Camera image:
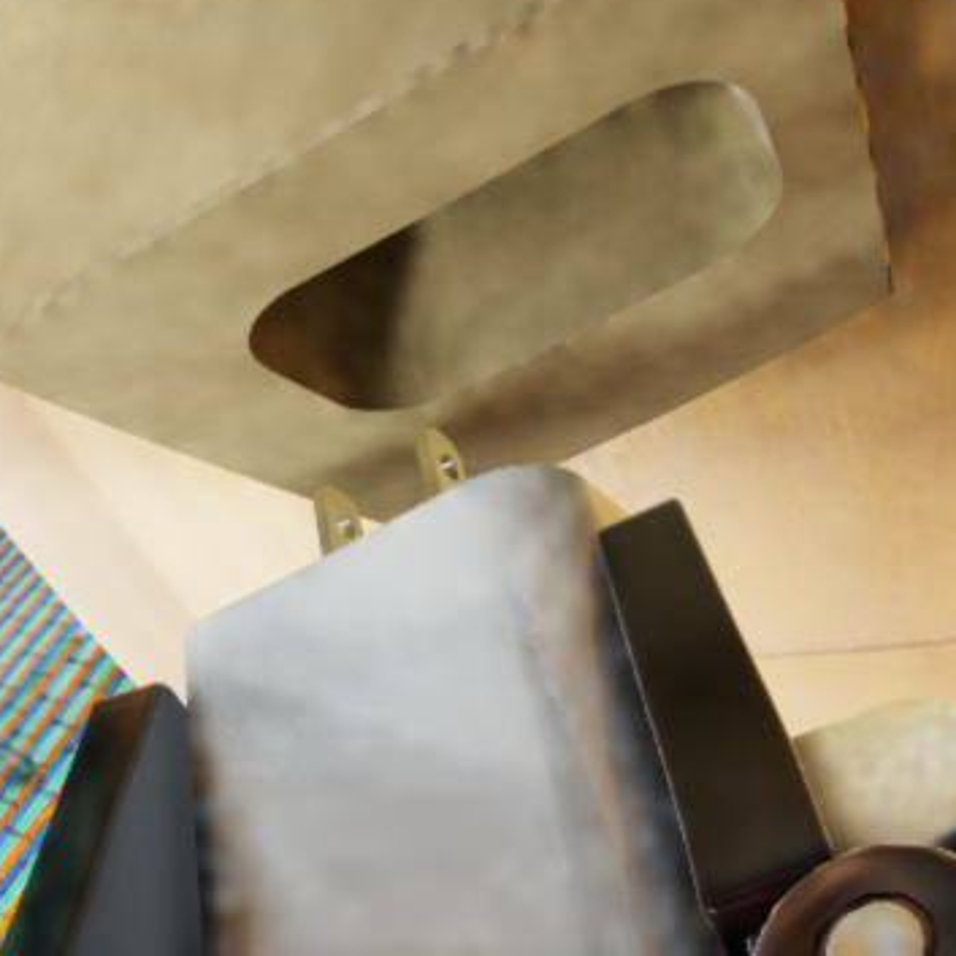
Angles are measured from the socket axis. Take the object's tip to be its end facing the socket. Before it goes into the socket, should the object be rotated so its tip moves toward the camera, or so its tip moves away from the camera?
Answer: It should be rotated so its tip moves toward the camera.
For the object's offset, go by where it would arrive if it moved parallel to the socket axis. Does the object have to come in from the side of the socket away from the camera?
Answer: Yes
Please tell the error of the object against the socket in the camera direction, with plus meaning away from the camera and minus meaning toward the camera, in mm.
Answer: +27 mm
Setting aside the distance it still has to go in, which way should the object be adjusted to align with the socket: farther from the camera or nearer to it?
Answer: Nearer
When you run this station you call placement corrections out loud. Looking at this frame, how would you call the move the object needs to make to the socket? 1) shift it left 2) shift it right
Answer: 2
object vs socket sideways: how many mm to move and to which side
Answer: 17 mm, right
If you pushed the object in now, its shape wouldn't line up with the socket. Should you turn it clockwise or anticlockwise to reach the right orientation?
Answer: Turn it clockwise.
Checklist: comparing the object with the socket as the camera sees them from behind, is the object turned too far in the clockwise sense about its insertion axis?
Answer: No
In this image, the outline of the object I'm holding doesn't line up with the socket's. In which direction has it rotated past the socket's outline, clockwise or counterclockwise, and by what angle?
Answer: Counterclockwise, 4°.
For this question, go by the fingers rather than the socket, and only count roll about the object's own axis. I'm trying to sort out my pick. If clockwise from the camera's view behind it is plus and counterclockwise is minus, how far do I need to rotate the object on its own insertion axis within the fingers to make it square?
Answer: 13°
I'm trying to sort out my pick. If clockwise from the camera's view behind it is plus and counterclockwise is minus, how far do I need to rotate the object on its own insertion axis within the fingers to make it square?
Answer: 13°
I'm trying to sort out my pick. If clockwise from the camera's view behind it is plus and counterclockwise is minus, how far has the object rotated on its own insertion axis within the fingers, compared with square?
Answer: -13°
